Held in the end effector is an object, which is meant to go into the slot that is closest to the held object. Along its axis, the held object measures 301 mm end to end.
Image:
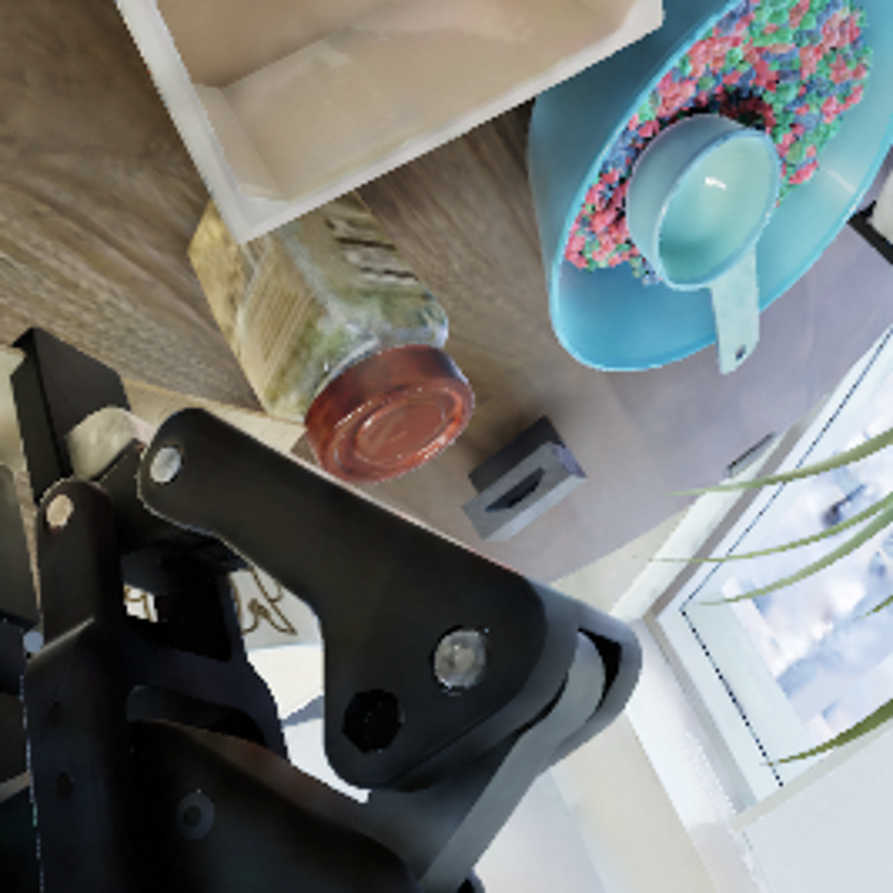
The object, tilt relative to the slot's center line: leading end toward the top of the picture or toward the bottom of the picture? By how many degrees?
Can't tell exactly from this view: probably between 21° up and 27° down. A closer look or another angle would help.

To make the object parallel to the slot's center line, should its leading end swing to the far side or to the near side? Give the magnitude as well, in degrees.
Hard to tell from this view: somewhere between 35° to the near side and 12° to the far side. I'd look again from closer, or from another side.

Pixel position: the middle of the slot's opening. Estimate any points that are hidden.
(517, 494)

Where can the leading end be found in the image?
(262, 463)

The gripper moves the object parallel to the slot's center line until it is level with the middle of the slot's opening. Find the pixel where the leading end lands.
(513, 494)
